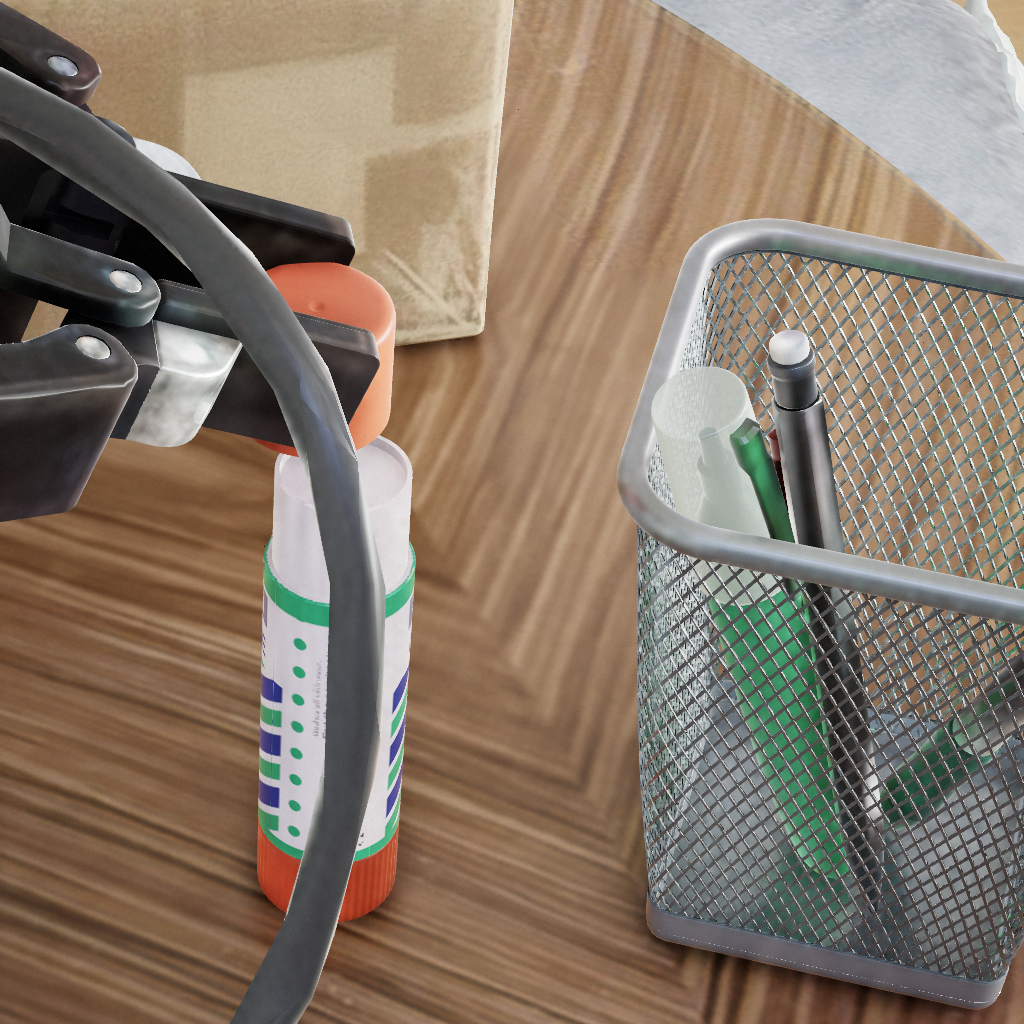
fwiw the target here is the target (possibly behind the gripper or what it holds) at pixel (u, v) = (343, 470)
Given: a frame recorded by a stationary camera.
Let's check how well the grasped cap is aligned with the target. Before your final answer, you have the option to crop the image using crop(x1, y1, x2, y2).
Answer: crop(140, 260, 450, 570)
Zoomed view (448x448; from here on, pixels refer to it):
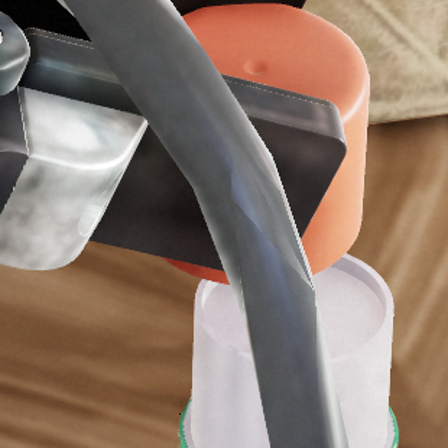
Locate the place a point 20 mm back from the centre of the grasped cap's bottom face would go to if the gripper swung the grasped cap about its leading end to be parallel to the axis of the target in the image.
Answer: [252, 70]
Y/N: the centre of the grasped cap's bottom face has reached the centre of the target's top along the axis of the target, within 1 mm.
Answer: No
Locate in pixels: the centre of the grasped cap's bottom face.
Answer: [247, 212]
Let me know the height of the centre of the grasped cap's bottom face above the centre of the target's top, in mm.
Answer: 12.2 mm
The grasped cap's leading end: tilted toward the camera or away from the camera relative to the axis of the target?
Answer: Away
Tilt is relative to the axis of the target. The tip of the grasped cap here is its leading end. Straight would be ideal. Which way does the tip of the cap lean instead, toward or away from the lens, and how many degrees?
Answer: Away from the lens, 3°
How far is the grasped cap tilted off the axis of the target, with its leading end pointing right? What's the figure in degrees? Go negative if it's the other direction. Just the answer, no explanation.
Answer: -1
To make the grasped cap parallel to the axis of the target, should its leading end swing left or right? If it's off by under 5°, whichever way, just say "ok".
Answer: ok
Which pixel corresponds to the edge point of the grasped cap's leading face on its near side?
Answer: [244, 288]
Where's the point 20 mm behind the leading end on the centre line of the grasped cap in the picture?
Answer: [254, 77]
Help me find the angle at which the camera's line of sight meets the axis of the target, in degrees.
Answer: 51°
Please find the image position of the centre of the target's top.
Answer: [294, 303]
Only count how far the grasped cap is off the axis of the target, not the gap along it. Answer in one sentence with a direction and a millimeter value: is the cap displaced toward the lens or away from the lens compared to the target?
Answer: It is displaced 1.3 mm away from the lens.
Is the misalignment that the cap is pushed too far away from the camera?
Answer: Yes
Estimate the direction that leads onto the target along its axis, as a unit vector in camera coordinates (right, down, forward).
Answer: [-0.07, 0.77, 0.63]
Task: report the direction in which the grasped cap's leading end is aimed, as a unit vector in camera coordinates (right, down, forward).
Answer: [-0.08, 0.73, 0.67]
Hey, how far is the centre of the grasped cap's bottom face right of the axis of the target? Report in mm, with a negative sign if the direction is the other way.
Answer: -5.8
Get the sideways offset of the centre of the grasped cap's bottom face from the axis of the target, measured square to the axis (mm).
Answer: 5.9 mm
